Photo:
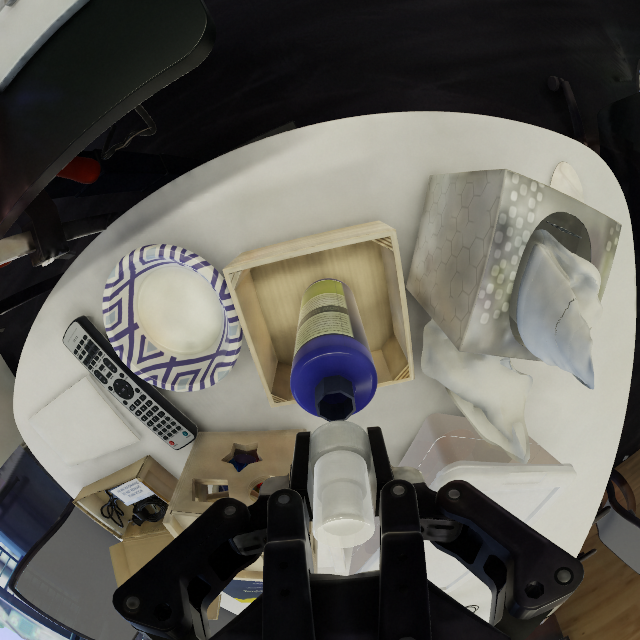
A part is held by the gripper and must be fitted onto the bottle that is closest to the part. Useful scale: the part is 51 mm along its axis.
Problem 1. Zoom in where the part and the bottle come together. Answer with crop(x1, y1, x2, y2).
crop(220, 380, 440, 600)
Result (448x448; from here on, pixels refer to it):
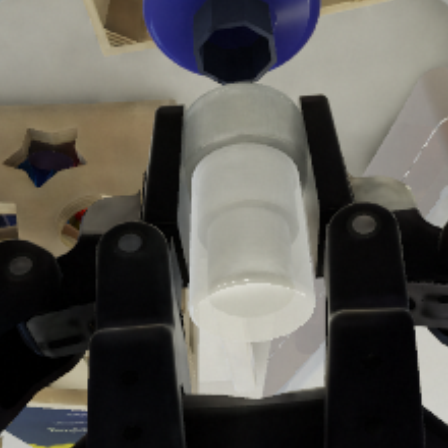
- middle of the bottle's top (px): [235, 55]
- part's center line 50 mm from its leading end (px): [252, 309]
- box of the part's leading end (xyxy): [181, 81, 303, 171]
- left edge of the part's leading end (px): [182, 133]
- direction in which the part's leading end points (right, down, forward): [0.01, -0.32, 0.95]
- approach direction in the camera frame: [0.00, -0.39, 0.92]
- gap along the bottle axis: 24.3 mm
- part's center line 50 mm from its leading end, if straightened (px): [255, 319]
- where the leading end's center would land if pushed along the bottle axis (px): [237, 63]
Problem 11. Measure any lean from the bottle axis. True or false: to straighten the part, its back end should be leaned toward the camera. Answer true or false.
false
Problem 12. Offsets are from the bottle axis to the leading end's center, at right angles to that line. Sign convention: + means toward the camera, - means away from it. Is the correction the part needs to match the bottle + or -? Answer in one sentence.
The correction is +.
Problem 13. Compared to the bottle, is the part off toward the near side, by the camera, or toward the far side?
Toward the far side, 3.0 mm.
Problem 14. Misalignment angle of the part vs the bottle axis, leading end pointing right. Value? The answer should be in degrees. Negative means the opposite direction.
1
